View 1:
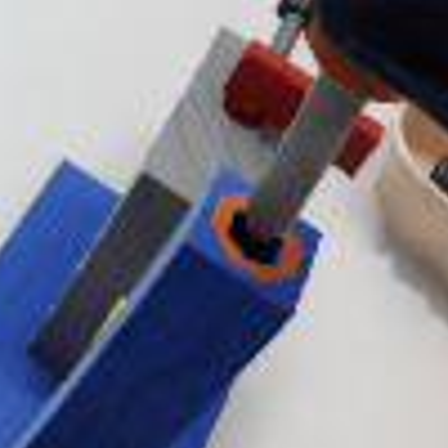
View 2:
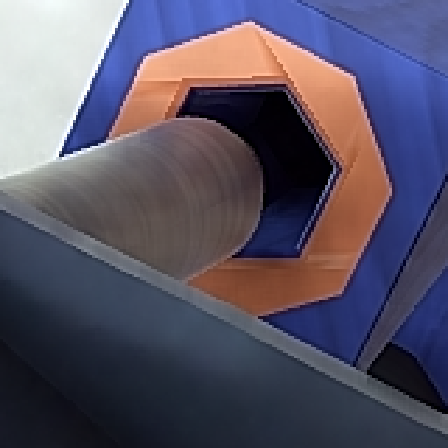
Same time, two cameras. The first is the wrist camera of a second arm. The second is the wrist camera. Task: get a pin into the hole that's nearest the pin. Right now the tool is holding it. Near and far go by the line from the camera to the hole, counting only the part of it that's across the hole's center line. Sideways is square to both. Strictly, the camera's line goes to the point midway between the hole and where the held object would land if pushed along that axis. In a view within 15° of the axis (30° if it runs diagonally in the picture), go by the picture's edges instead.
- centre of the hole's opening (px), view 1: [257, 236]
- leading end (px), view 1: [259, 228]
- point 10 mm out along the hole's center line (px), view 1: [282, 204]
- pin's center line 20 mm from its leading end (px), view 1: [302, 159]
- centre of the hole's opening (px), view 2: [241, 172]
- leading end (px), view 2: [221, 177]
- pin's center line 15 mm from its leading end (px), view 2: [130, 219]
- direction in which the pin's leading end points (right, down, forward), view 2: [0.42, -0.03, 0.91]
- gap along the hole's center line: 2 mm
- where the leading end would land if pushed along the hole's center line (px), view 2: [230, 172]
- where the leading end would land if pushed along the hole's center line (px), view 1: [254, 235]
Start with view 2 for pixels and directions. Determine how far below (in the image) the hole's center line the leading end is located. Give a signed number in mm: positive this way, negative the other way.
0
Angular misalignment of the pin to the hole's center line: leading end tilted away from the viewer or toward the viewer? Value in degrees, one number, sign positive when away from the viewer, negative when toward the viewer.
-4
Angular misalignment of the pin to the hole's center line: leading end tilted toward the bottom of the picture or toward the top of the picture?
down
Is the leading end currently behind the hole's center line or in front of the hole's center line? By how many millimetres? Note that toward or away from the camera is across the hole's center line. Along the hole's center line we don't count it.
behind, 1 mm
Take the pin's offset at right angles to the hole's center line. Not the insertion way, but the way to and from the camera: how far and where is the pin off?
1 mm too far from the camera
